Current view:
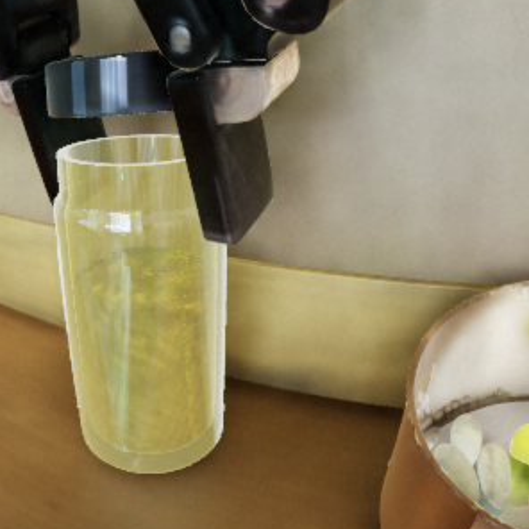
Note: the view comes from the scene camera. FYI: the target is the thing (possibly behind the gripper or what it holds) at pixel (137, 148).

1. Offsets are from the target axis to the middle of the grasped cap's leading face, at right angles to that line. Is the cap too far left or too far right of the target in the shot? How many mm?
Right, 1.3 mm

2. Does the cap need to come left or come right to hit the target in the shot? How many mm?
Left, 1.3 mm

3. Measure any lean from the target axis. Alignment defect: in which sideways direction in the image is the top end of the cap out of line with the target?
Left

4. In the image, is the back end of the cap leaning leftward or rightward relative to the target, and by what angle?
Leftward, 2°

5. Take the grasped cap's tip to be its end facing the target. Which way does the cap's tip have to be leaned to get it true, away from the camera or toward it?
Away

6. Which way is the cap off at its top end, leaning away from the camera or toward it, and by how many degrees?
Away from the camera, 3°

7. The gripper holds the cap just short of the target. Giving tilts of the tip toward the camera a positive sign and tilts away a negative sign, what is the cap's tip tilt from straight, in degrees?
+3°
